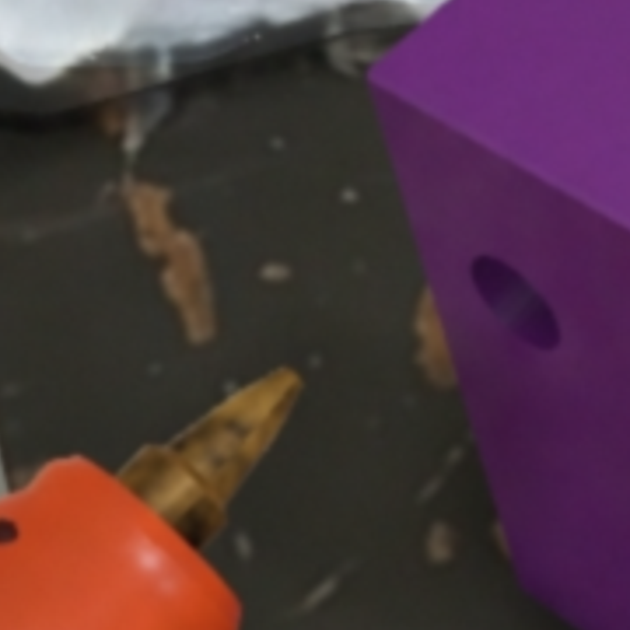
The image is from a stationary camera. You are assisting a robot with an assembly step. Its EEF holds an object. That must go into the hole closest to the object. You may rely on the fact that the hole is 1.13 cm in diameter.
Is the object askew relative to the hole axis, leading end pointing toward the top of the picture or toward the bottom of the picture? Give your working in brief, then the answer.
Leading end at (293, 376)
20 mm back along its center line: (139, 532)
If it were straight, that would be at (134, 525)
The difference has a component of 8.5 px toward the bottom of the picture
At about 11.51 px/mm, that's 8.5 / 11.51 = 0.7 mm
Its rear end leans asin(0.7 / 20) = 2° that way, so its leading end points toward the top of the picture
Answer: up
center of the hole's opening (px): (515, 303)
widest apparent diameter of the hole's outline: 122 px
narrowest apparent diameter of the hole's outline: 47 px
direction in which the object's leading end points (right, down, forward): [0.66, -0.72, 0.20]
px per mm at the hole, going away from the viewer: 4.2

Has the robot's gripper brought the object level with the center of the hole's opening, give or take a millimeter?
no
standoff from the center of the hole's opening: 20.6 mm
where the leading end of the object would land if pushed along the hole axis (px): (447, 231)
